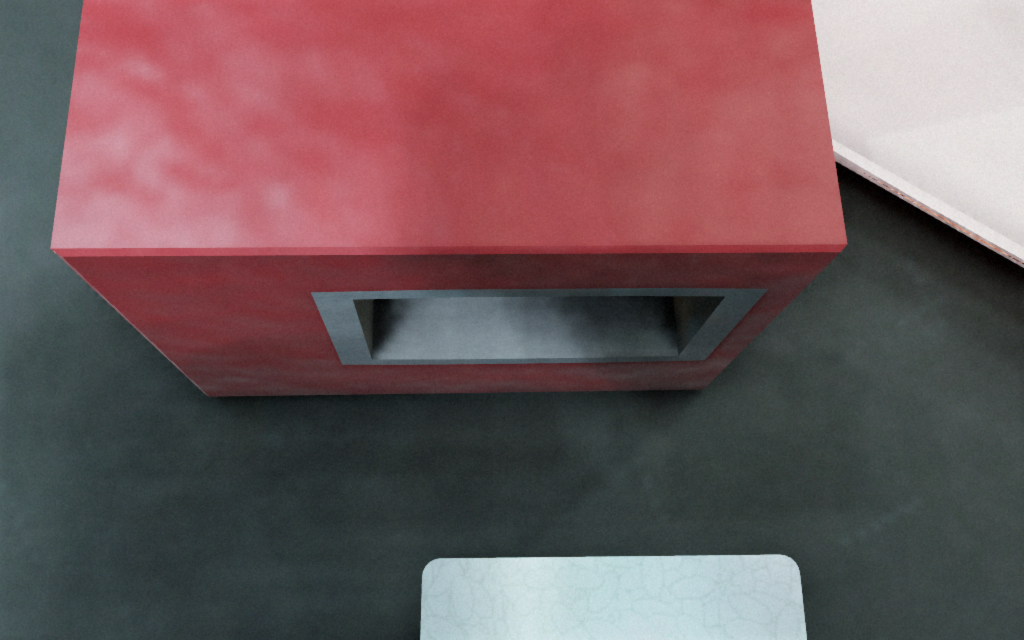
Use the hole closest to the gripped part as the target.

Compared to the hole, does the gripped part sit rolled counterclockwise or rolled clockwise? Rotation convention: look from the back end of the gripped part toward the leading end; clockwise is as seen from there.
counterclockwise

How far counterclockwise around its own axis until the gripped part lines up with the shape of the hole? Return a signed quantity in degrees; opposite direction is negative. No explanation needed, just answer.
-6.2

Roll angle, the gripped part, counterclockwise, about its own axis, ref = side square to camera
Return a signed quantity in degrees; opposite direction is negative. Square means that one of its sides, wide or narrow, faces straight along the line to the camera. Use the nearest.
-2.2

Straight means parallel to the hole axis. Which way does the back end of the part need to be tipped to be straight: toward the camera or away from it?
The back end needs to be tipped away from the camera.

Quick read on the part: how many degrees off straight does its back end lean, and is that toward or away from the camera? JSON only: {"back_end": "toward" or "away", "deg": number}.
{"back_end": "toward", "deg": 2.2}

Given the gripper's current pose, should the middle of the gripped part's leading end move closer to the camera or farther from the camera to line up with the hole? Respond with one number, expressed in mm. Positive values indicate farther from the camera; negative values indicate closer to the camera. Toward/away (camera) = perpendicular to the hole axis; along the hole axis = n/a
-3.2

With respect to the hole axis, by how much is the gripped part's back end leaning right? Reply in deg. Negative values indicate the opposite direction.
-1.2

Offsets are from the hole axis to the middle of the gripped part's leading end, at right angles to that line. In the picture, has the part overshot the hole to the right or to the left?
It has overshot to the right.
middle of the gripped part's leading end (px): [604, 566]
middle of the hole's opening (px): [533, 330]
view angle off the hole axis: 72.5 deg
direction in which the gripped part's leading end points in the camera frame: [0.00, -0.94, 0.35]
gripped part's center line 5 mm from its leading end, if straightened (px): [607, 613]
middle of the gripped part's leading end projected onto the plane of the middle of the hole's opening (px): [591, 336]
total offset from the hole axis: 7.6 mm
